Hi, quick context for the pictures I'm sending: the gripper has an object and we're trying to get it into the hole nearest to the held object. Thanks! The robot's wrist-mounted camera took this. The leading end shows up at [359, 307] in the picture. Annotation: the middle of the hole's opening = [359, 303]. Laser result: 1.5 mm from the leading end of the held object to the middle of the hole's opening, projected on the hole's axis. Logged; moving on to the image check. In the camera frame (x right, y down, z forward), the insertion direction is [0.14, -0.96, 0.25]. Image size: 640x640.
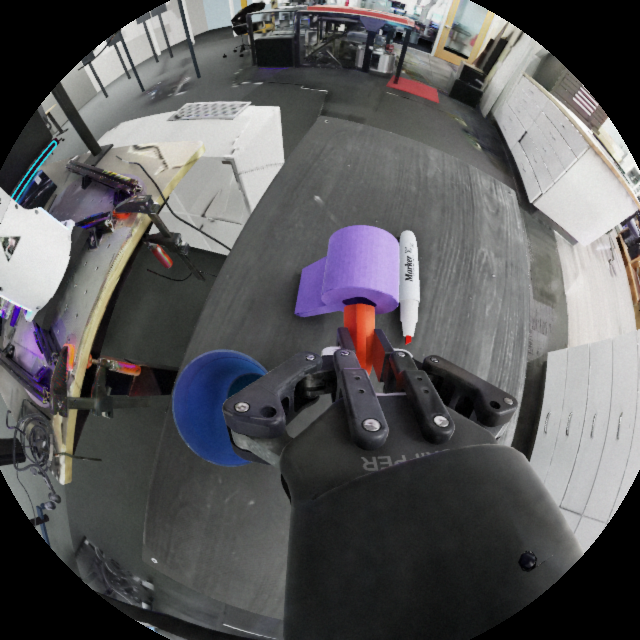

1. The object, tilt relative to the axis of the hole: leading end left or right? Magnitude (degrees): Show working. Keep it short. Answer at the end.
Leading end at [359, 307]
30 mm back along its center line: [359, 347]
If it were straight, that would be at [355, 347]
The difference has a component of 4.3 px right
At about 1.41 px/mm, that's 4.3 / 1.41 = 3.0 mm
Its rear end leans asin(3.0 / 30) = 6° that way, so its leading end points left
Answer: left, 6 deg

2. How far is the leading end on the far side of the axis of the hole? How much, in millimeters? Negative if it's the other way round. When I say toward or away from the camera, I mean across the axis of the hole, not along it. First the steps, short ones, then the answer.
Leading end at [359, 307], hole at [359, 303]
Gap along the axis ≈ 1.5 mm
Pushed straight in, it lands at [359, 305]
Its miss has a component of 2.2 px away from the camera
Scale that way ≈ 0.46 px/mm
Offset = 2.2 / 0.46 = 4.8 mm
Answer: 4.8

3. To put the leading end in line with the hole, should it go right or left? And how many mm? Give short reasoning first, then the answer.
Leading end at [359, 307], hole at [359, 303]
Gap along the axis ≈ 1.5 mm
Pushed straight in, it lands at [359, 305]
Its miss has a component of 0.2 px right
Scale that way ≈ 1.37 px/mm
Offset = 0.2 / 1.37 = 0.1 mm
Answer: left, 0.1 mm

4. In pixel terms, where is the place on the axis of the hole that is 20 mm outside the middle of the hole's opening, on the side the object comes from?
[356, 330]

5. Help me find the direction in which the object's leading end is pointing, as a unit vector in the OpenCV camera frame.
[0.04, -0.96, 0.26]

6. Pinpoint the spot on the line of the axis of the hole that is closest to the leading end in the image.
[359, 305]
